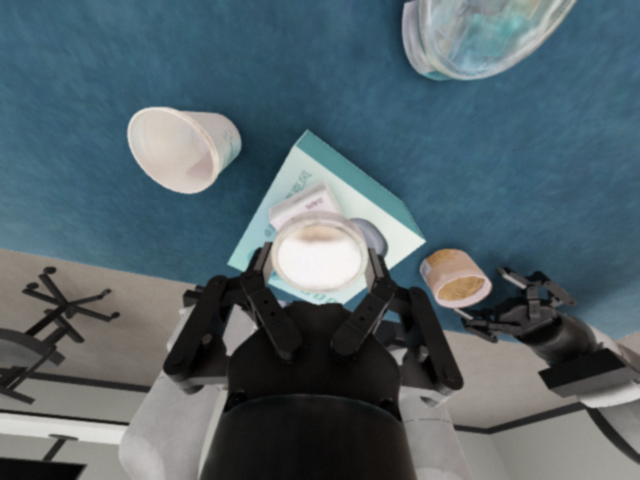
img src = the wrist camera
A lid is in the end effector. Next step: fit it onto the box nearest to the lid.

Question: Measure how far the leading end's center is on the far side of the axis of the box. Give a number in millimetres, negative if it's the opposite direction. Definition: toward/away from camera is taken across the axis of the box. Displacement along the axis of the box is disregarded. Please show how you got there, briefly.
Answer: Leading end at (319, 251), box at (319, 254)
Gap along the axis ≈ 30.4 mm
Pushed straight on, it lands at (320, 232)
Its miss has a component of 21.4 px toward the camera
Scale that way ≈ 0.73 px/mm
Offset = 21.4 / 0.73 = 29.3 mm
Answer: -29.3
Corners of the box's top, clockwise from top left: (293, 144), (426, 242), (333, 313), (226, 264)
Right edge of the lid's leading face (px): (365, 254)
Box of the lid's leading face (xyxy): [274, 210, 365, 282]
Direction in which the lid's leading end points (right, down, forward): [0.03, -0.57, 0.82]
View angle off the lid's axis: 38°
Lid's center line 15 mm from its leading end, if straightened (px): (319, 262)
